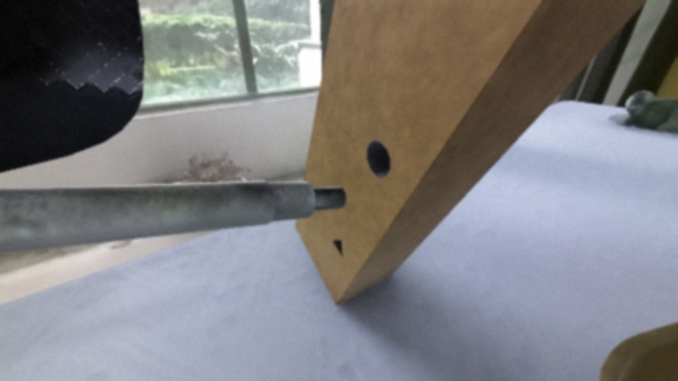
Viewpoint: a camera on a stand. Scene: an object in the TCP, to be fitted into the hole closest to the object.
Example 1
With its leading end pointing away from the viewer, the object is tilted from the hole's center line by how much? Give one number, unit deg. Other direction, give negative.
11
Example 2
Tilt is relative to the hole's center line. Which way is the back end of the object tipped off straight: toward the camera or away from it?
The back end is tipped toward the camera.
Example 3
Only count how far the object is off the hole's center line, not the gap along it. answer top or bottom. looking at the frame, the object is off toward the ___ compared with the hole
bottom
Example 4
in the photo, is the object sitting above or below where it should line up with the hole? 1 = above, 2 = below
2
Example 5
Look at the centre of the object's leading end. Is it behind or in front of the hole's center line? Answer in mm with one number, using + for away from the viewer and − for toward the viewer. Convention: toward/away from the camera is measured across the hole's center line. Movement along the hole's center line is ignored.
2
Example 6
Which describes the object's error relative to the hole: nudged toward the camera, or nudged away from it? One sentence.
It's nudged away from the camera.
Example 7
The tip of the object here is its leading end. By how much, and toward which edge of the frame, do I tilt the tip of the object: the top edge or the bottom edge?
13° toward the top edge
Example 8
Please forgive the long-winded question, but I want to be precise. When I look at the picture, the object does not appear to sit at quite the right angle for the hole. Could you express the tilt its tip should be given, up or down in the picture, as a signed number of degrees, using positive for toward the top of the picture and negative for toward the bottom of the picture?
+13°
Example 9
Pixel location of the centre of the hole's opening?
(378, 159)
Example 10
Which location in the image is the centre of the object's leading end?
(339, 197)
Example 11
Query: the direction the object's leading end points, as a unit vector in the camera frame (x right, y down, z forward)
[0.80, -0.03, 0.60]
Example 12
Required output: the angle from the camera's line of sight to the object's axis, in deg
53
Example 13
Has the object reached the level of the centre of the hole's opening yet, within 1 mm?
no
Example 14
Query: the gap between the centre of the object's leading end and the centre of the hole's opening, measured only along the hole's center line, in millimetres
15
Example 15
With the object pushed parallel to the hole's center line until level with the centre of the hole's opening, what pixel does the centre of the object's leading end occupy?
(381, 183)
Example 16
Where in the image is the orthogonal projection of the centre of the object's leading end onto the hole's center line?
(334, 172)
